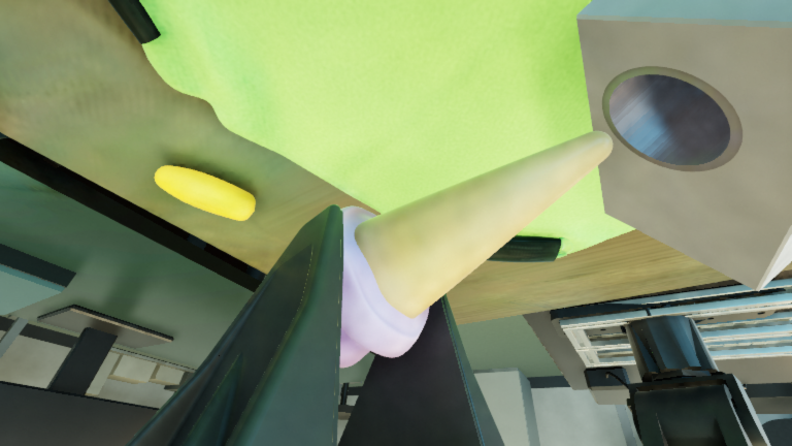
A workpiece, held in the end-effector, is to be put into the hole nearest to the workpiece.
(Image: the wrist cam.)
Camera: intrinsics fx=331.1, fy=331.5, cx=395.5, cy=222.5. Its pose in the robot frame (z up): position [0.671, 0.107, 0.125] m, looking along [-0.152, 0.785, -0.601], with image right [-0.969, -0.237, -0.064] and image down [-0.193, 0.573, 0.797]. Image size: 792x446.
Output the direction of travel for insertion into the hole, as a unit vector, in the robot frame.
[-0.58, -0.57, -0.59]
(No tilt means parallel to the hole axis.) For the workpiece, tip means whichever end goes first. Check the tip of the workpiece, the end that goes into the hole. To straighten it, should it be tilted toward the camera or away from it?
Away from it
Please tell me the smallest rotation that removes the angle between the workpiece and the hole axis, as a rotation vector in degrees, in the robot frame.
[20, -13, -7]
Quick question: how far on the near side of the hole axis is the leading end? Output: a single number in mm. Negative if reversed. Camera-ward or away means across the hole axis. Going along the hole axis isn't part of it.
2.4
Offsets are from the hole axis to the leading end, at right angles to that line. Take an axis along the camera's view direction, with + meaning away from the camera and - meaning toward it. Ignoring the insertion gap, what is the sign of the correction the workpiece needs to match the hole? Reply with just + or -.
+
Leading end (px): (610, 137)
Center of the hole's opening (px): (661, 123)
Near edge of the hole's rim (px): (701, 89)
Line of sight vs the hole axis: 53°
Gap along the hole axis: 10.1 mm
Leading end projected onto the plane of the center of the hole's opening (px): (648, 102)
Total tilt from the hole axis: 25°
